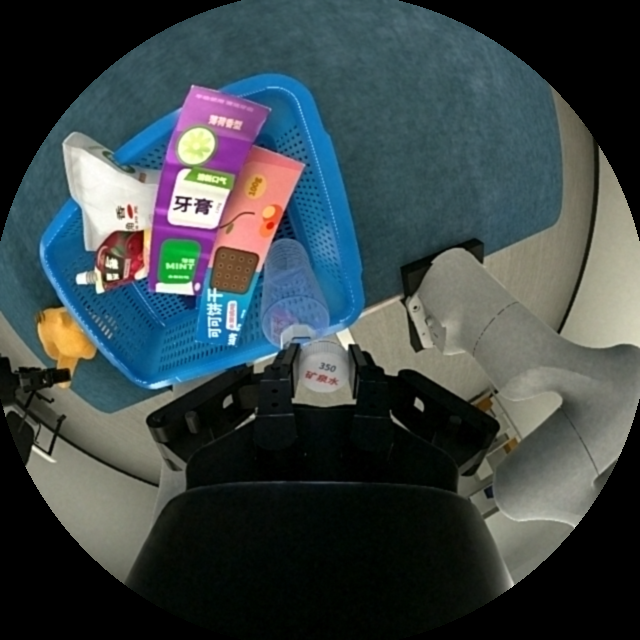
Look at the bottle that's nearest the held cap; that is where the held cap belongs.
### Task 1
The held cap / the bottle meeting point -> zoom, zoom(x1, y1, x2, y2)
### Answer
zoom(260, 270, 390, 400)
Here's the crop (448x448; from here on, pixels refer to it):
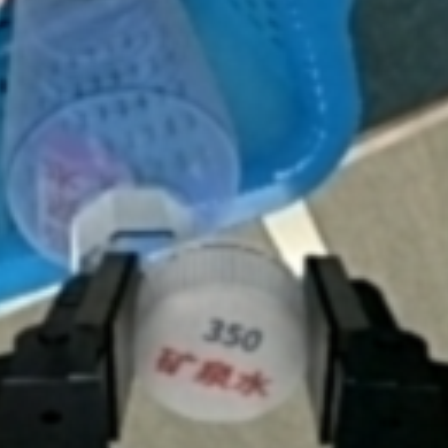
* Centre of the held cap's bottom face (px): (220, 306)
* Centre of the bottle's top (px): (139, 277)
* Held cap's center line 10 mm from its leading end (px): (220, 338)
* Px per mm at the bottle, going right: 4.8
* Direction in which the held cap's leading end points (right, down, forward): [0.01, -0.44, 0.90]
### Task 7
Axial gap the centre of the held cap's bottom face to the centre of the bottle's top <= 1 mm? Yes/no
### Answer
No
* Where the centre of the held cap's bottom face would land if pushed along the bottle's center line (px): (209, 266)
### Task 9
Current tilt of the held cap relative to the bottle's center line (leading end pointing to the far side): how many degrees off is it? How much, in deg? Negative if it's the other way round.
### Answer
+13
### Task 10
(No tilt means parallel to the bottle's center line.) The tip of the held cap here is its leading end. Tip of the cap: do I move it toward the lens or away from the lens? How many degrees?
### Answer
Toward the lens, 13°
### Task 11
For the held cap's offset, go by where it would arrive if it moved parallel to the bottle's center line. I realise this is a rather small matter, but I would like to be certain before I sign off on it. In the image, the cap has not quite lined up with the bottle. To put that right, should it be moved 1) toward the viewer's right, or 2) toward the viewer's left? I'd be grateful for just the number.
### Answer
2
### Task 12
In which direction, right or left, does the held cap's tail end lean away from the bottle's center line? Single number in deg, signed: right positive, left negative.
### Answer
-10
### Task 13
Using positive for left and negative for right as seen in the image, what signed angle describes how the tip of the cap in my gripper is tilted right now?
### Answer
-10°
